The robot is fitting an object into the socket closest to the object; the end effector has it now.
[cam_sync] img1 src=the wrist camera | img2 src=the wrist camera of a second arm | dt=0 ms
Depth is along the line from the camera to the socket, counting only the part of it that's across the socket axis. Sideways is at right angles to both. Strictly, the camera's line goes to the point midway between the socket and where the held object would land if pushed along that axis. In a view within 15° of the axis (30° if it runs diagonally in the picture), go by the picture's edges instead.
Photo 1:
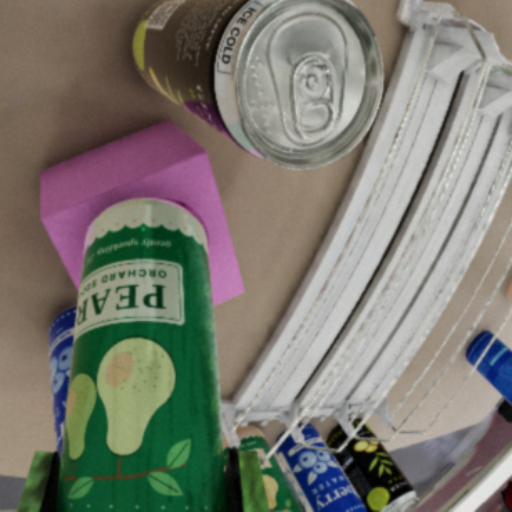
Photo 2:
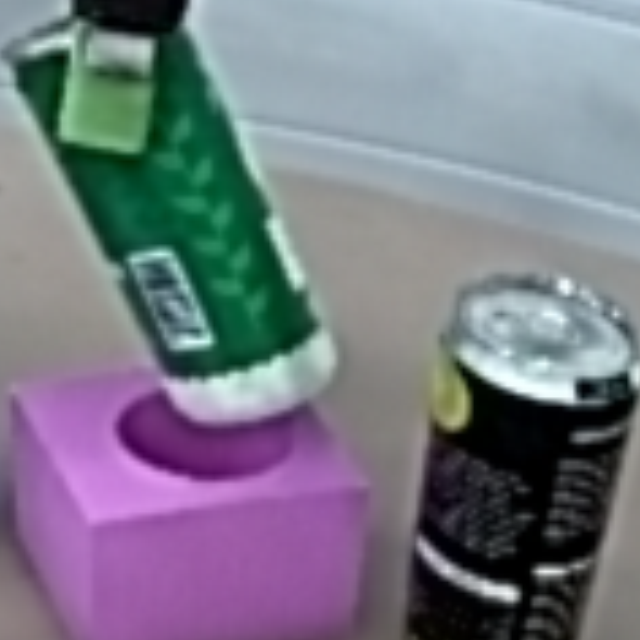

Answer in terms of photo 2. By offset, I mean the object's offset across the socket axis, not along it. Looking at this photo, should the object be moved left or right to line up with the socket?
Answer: It should be moved left.

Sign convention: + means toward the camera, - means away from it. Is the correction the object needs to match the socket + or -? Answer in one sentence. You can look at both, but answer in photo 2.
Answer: The correction is +.

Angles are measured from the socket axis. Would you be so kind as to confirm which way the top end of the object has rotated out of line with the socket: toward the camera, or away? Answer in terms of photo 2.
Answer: Away

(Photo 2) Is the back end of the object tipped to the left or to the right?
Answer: left
